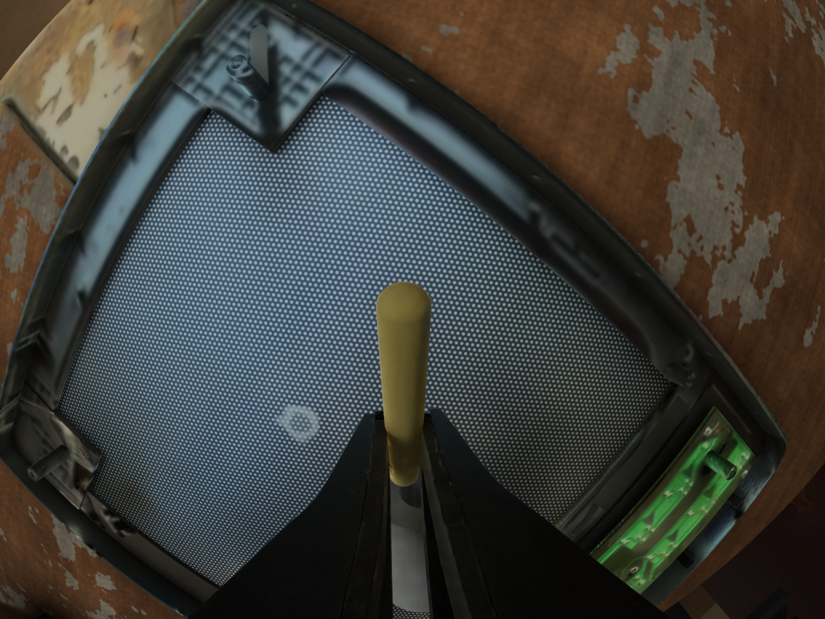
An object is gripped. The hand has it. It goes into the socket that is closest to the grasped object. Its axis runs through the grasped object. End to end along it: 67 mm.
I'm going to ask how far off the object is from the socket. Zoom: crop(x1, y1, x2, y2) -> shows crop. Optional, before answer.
crop(290, 340, 480, 530)
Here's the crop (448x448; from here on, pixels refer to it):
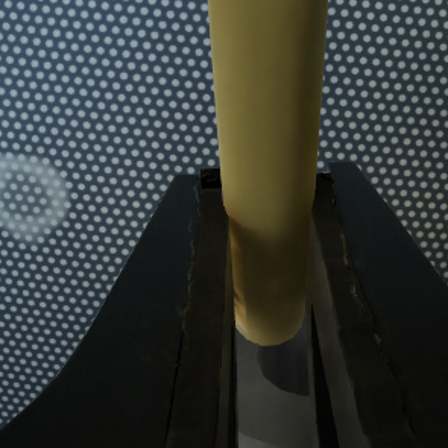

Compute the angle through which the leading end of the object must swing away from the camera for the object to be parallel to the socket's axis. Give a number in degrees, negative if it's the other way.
-24

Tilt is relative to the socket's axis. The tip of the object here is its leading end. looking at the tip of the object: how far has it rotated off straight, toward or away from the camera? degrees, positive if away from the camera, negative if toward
+24°

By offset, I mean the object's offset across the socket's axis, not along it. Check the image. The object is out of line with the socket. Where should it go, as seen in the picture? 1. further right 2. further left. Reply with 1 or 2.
1

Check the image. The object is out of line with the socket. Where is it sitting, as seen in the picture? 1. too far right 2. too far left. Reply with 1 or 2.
2

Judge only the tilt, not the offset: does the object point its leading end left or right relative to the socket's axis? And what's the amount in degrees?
Left, 1°

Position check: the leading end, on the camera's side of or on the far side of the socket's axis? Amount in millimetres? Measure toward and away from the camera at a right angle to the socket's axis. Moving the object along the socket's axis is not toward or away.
Far side, 0.2 mm

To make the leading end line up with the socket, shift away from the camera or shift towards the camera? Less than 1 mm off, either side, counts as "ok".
ok
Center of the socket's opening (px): (311, 354)
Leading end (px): (268, 319)
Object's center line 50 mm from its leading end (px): (267, 63)
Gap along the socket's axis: 5.9 mm
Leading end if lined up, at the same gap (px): (311, 320)
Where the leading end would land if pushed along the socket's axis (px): (269, 354)
